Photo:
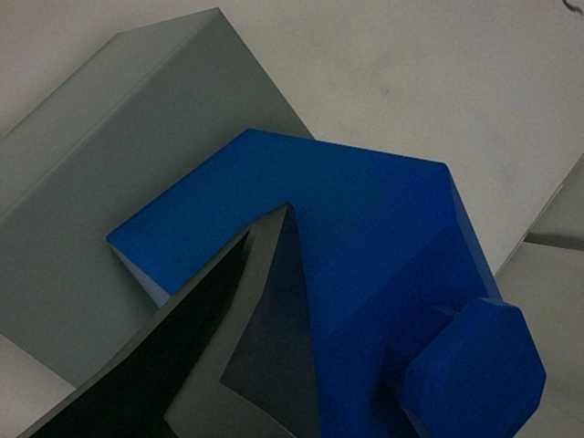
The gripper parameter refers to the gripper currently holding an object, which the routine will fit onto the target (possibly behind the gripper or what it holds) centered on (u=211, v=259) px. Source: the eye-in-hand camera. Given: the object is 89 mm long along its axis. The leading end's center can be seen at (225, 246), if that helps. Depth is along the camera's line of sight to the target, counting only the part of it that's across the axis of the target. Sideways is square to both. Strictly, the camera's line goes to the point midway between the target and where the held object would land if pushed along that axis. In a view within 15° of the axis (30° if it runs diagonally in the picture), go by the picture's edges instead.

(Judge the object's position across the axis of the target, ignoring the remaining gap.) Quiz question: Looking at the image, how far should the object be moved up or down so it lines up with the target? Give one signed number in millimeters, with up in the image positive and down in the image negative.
-4.5 mm

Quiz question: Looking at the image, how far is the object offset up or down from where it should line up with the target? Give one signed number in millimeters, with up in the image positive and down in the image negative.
+4.5 mm

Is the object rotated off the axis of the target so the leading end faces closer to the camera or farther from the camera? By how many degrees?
1 deg farther

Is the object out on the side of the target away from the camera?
Yes

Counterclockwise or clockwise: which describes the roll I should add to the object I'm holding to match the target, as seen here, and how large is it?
Counterclockwise, 9°.

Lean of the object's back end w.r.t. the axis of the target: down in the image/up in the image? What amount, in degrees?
3 deg down

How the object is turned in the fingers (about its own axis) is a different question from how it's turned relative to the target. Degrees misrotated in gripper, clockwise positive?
+10°

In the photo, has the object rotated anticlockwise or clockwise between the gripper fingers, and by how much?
It has rotated 10° clockwise between the fingers.
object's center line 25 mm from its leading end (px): (272, 273)
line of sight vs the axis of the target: 29 deg
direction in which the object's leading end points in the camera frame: [-0.52, -0.20, 0.83]
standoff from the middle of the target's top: 1.8 mm
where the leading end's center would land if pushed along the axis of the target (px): (222, 245)
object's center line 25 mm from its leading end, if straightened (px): (275, 268)
